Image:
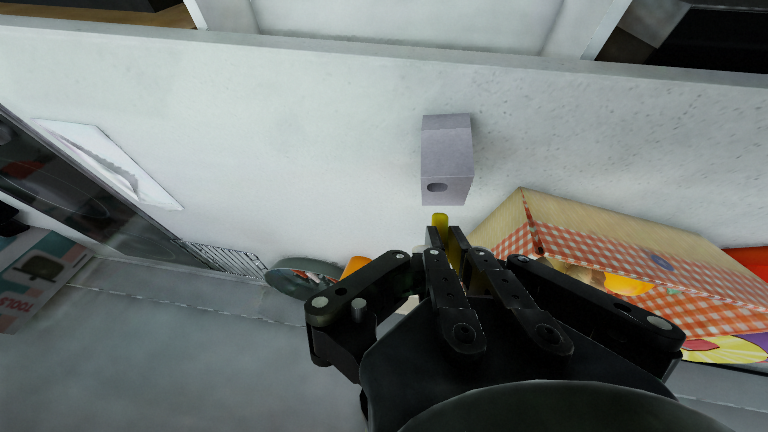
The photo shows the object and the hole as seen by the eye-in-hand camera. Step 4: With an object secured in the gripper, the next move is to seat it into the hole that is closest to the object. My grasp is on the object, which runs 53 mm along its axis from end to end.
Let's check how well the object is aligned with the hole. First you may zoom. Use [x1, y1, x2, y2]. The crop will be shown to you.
[380, 150, 490, 260]
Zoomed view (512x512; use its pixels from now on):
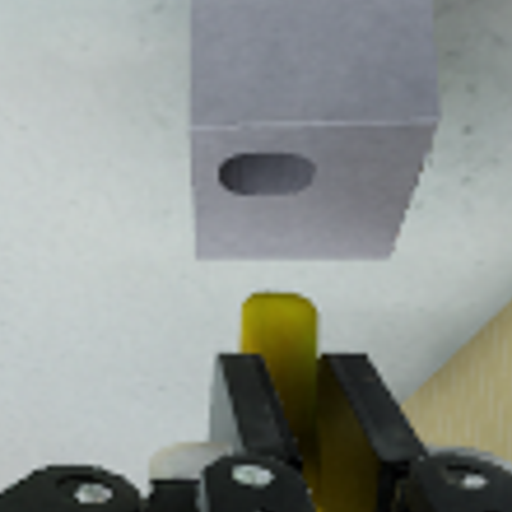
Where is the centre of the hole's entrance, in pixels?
[265, 175]
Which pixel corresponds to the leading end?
[279, 299]
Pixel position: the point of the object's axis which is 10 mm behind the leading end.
[279, 357]
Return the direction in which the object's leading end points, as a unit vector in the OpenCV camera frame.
[0.09, -0.93, 0.35]
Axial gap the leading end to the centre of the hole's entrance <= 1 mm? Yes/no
No
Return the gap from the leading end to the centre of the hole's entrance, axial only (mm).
25.9
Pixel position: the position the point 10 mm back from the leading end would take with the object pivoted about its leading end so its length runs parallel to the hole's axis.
[280, 357]
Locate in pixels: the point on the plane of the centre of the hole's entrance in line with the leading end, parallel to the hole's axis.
[276, 158]
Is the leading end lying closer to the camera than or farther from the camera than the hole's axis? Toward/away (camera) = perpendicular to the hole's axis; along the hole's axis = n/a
Closer
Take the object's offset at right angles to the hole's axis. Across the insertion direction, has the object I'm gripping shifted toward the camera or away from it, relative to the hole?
It has shifted toward the camera.
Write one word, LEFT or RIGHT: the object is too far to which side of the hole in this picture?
RIGHT
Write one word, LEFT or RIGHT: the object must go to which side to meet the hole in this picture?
LEFT
